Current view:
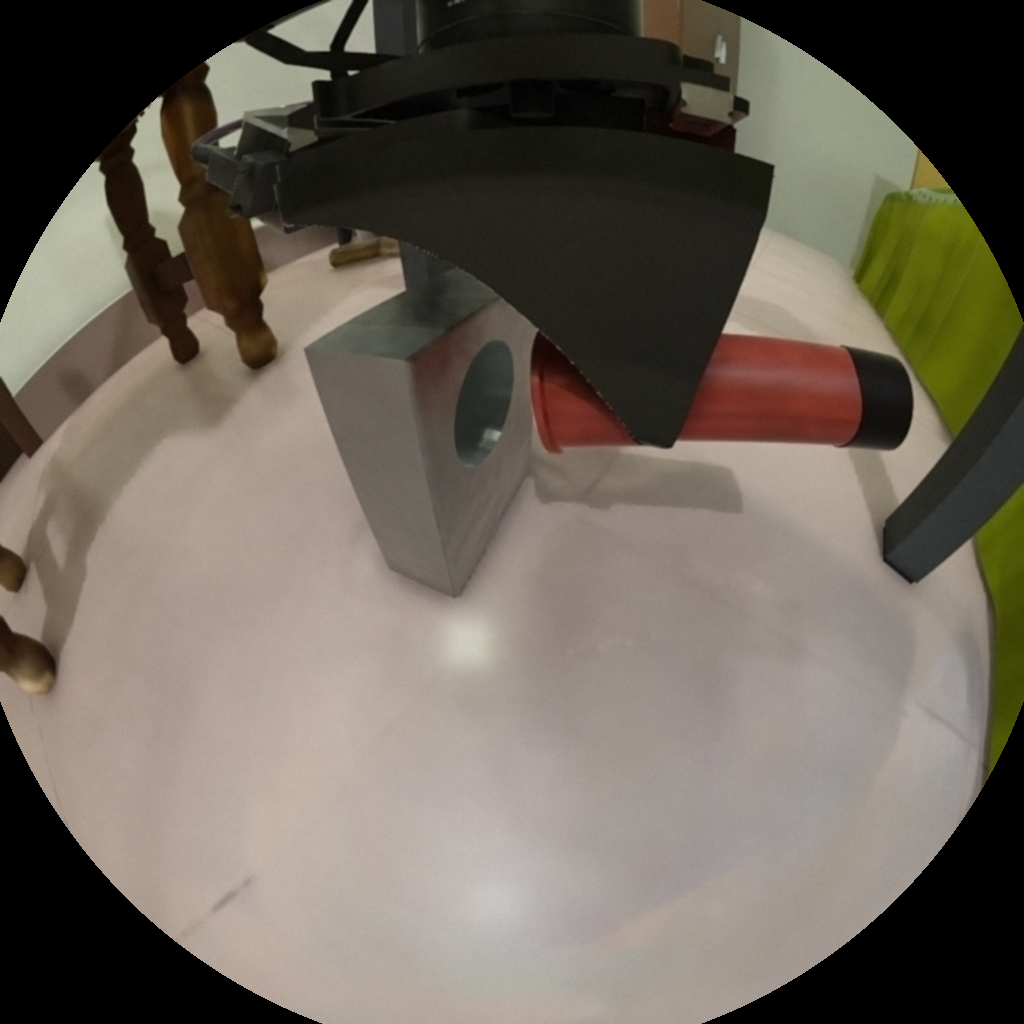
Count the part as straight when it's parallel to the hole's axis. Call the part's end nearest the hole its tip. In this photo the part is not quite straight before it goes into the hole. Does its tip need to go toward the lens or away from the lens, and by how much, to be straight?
Toward the lens, 2°
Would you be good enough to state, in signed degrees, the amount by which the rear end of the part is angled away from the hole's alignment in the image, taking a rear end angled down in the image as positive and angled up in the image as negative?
-17°
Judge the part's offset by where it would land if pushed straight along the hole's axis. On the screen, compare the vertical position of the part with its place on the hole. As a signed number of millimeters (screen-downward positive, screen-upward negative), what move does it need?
+10.4 mm
